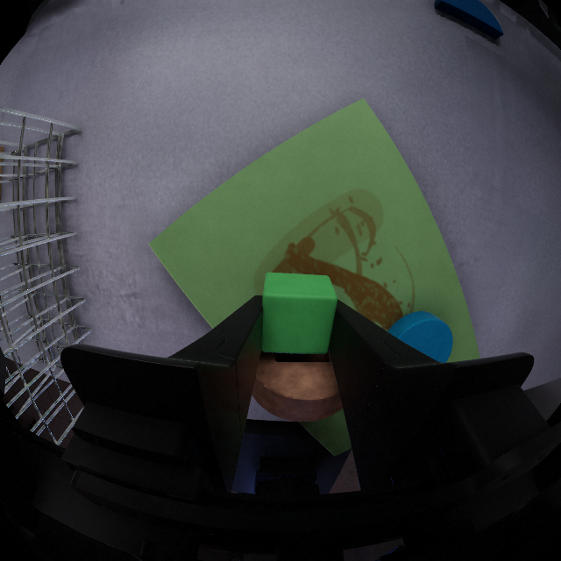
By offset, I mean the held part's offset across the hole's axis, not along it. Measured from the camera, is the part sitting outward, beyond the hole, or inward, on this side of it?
Inward
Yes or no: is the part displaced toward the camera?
Yes
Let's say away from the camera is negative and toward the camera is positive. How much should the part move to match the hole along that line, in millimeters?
-4 mm
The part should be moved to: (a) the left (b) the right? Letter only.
b
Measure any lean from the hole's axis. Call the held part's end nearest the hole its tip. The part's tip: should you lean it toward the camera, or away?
away
